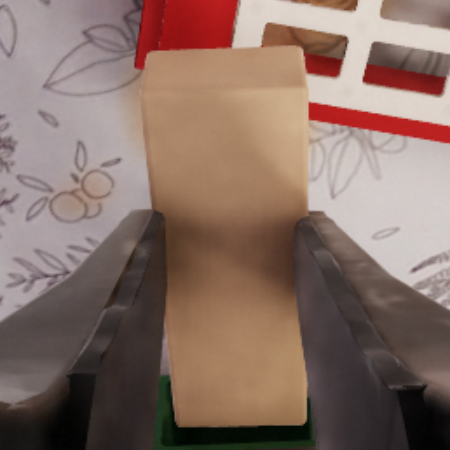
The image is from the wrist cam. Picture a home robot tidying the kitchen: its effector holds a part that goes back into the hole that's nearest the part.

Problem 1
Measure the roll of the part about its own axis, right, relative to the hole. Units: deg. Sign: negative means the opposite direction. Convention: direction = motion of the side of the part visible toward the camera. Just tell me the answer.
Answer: -1

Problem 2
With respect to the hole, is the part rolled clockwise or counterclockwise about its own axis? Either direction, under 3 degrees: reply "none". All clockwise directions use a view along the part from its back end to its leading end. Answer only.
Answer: none

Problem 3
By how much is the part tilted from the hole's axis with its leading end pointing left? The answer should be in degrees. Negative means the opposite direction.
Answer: 1
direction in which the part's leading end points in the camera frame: [0.05, 0.85, 0.53]
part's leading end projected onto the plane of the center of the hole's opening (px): (241, 409)
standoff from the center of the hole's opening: 2.8 mm
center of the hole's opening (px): (238, 408)
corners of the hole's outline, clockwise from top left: (166, 380), (309, 373), (317, 439), (160, 446)
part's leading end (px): (241, 398)
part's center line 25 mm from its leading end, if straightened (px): (233, 291)

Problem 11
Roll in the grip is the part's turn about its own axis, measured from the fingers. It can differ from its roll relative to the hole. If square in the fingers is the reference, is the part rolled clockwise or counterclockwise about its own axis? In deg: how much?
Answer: 1 degree clockwise

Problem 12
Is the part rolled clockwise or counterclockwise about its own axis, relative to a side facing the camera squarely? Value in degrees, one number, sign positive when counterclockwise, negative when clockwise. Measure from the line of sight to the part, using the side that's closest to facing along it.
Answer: -2

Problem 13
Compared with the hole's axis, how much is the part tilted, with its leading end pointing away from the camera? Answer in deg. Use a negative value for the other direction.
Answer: 9

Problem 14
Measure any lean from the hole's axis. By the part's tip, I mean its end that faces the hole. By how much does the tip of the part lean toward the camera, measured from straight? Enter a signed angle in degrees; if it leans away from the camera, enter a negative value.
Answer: -9°
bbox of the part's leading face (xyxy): [175, 368, 307, 429]

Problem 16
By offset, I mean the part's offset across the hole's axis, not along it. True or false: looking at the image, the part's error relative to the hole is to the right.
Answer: True
